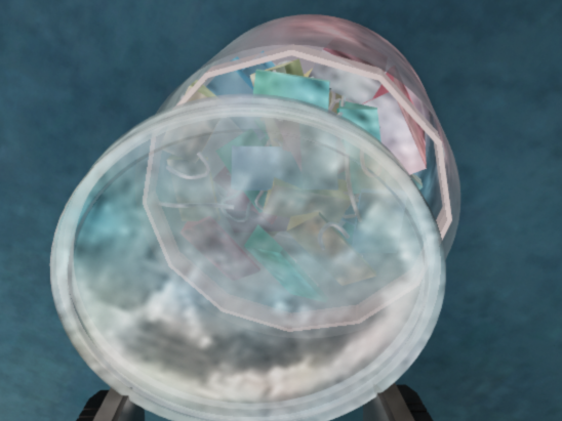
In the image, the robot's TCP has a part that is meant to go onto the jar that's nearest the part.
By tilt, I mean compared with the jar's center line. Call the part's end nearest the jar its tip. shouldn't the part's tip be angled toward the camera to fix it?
yes
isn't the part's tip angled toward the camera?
no
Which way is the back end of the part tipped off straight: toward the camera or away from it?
The back end is tipped toward the camera.
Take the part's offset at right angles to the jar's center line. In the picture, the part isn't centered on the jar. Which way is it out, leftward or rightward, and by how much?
Leftward, 6.4 mm
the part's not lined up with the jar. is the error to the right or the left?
to the left
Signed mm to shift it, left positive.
-6.4 mm
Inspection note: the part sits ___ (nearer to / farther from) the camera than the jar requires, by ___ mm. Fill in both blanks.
Farther from, 12.0 mm
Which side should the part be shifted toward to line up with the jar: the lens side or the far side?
the lens side
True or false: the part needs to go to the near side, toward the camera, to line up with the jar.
True
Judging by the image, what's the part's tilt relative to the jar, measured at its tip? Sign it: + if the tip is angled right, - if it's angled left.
-9°
